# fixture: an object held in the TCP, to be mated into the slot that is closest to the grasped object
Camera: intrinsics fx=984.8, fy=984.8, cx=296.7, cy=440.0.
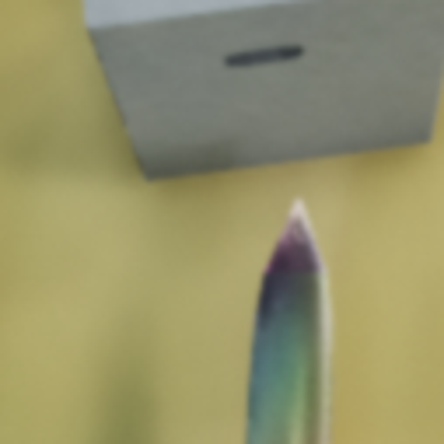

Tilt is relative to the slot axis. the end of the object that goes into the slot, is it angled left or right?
right
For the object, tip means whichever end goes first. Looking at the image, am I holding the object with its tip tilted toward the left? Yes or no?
No
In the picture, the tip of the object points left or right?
right
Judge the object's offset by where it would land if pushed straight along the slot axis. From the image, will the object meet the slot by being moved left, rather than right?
Yes
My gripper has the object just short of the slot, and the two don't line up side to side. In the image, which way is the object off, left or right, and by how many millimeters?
Right, 3 mm
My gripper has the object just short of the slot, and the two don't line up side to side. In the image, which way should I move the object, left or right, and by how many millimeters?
Left, 3 mm
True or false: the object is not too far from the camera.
False
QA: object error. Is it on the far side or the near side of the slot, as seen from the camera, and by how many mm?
Far side, 4 mm
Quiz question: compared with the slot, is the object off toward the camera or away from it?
Away from it
